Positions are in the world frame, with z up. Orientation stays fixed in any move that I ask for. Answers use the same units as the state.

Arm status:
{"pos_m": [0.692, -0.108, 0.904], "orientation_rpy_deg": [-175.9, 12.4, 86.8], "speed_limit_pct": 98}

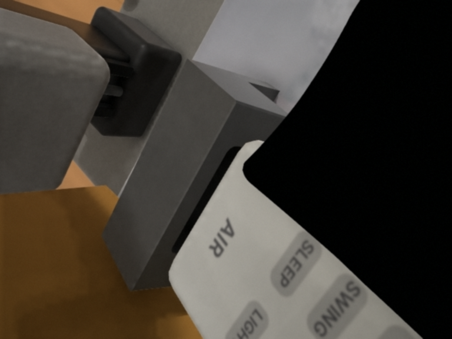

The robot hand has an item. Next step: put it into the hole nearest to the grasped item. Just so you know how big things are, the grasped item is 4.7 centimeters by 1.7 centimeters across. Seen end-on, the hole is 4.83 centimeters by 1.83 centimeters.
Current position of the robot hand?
[0.692, -0.108, 0.904]
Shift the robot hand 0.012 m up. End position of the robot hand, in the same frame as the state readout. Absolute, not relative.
[0.692, -0.108, 0.916]
